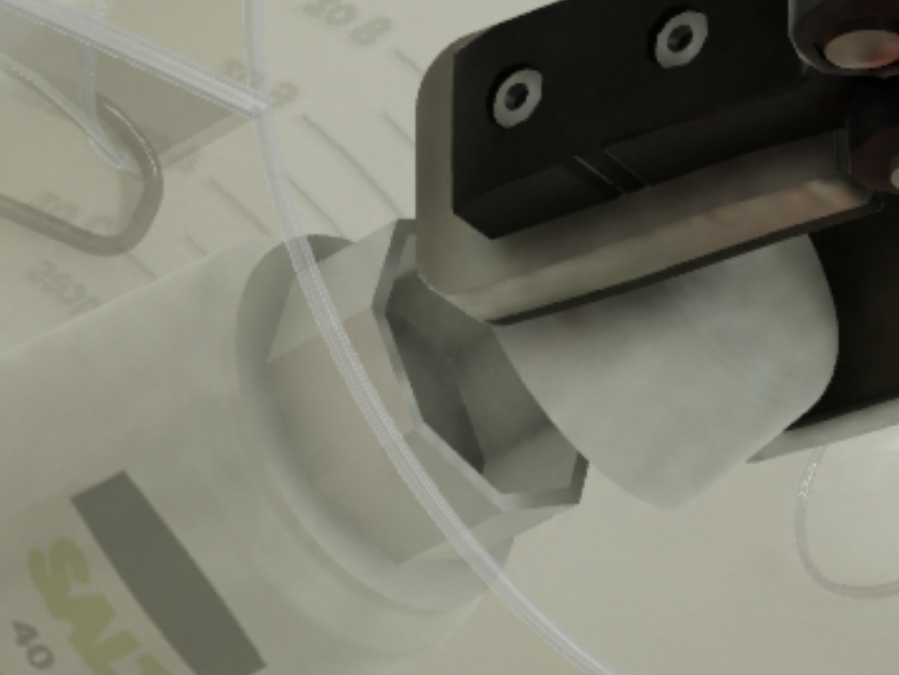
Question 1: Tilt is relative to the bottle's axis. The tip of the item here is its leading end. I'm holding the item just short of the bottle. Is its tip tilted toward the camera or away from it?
Toward the camera.
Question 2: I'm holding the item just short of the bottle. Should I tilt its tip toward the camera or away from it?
Away from the camera.
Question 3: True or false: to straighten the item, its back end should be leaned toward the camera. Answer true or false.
true
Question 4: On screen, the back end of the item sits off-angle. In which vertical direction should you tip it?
Down
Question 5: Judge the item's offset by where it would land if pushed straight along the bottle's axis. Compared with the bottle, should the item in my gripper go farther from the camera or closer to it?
It should go closer to the camera.
